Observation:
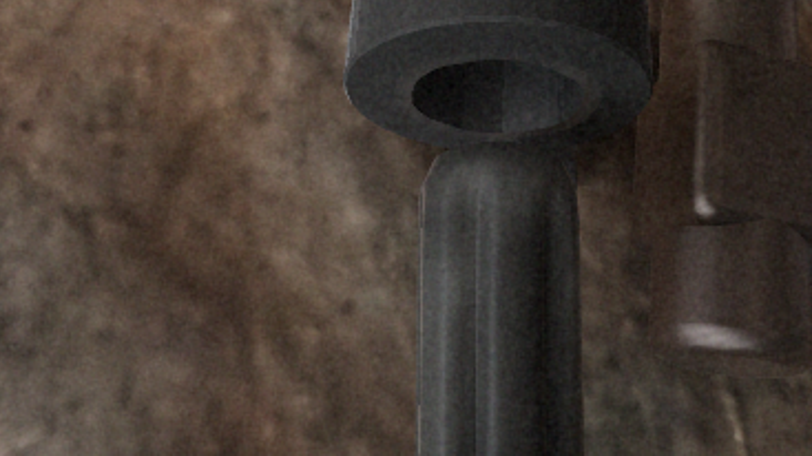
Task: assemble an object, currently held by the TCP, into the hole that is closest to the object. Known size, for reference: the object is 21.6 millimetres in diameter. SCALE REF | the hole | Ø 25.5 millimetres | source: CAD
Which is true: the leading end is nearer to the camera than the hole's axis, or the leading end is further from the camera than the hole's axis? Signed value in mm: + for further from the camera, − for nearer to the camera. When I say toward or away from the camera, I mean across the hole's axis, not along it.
-2.6
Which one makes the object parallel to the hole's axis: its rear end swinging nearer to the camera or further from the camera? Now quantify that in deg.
further, 1 degree
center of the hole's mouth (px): (497, 100)
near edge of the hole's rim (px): (498, 59)
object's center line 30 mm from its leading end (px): (498, 382)
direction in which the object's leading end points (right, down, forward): [0.00, -0.92, 0.38]
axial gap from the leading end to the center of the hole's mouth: 9.2 mm
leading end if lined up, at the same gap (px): (496, 159)
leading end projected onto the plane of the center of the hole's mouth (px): (498, 93)
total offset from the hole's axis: 2.7 mm
